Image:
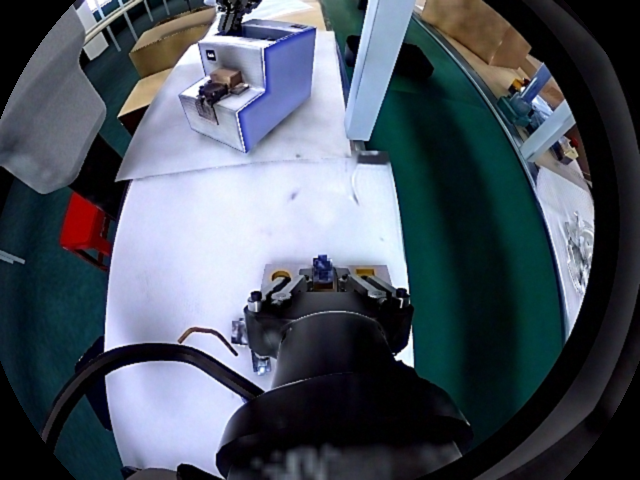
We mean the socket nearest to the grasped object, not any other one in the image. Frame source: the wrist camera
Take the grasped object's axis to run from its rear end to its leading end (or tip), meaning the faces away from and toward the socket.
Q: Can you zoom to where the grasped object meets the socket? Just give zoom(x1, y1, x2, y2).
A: zoom(280, 250, 380, 350)
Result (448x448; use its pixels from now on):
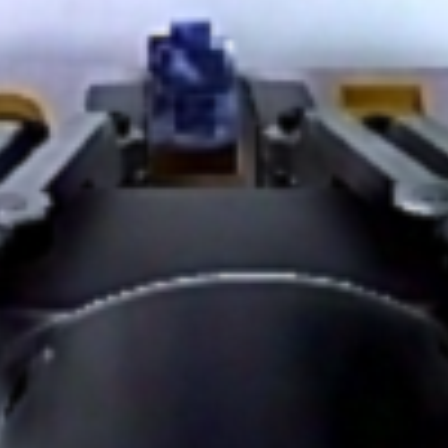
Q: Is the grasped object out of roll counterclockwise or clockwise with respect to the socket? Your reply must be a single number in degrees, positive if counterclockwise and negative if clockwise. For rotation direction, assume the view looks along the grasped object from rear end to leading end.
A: 1
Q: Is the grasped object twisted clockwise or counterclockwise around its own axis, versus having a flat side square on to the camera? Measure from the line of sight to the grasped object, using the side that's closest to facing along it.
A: counterclockwise
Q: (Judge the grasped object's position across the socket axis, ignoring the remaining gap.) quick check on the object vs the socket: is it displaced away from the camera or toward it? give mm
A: toward the camera, 4.9 mm
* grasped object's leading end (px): [190, 105]
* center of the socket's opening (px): [196, 127]
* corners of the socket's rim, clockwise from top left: [155, 85], [236, 85], [241, 173], [154, 172]
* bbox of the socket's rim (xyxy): [154, 85, 241, 173]
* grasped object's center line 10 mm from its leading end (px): [192, 75]
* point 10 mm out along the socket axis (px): [198, 100]
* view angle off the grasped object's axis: 41°
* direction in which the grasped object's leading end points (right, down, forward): [-0.03, 0.75, 0.66]
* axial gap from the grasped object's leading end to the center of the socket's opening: 13.6 mm
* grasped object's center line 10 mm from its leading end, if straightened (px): [192, 75]
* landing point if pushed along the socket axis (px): [188, 143]
